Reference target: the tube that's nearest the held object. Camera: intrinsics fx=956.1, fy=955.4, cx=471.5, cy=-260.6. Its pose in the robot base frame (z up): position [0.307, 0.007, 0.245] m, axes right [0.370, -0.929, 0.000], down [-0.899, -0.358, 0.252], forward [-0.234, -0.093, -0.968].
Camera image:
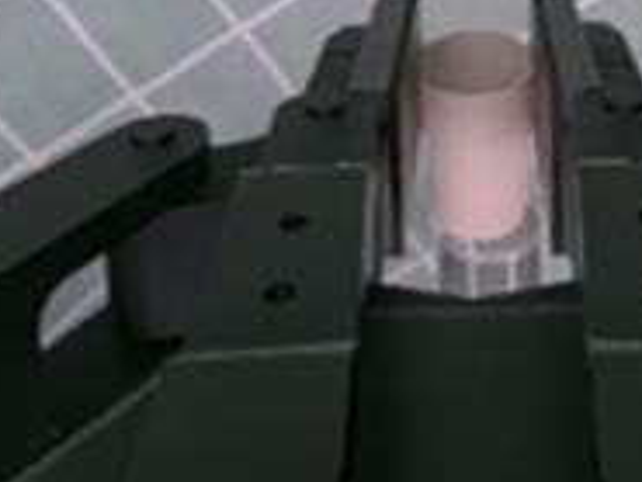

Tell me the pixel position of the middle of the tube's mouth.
(490, 211)
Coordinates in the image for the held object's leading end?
(479, 208)
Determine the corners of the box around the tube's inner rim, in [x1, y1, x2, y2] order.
[438, 175, 541, 251]
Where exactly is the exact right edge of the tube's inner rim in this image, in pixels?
(541, 210)
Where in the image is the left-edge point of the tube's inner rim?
(438, 212)
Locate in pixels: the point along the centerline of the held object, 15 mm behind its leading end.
(477, 129)
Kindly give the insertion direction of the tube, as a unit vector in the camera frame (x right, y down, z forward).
[0.02, 0.96, 0.26]
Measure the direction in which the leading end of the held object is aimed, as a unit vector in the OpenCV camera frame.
[0.02, 0.97, 0.25]
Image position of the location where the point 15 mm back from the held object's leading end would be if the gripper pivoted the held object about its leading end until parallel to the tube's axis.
(477, 130)
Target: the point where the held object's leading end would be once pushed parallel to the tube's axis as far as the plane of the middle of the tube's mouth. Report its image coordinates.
(479, 212)
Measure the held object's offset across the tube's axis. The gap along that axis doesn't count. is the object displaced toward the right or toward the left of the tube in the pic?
toward the left
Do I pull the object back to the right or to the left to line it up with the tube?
right
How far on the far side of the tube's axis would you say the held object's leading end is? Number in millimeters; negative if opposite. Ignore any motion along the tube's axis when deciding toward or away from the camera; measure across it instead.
-0.2
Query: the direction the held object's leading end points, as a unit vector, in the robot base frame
[-0.92, -0.39, 0.00]
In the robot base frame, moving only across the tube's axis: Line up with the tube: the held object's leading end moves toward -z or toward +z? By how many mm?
-z, 0.2 mm
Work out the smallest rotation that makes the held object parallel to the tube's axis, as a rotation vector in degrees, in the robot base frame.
[0, -1, 0]
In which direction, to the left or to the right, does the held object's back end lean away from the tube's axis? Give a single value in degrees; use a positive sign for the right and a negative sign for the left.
0.1
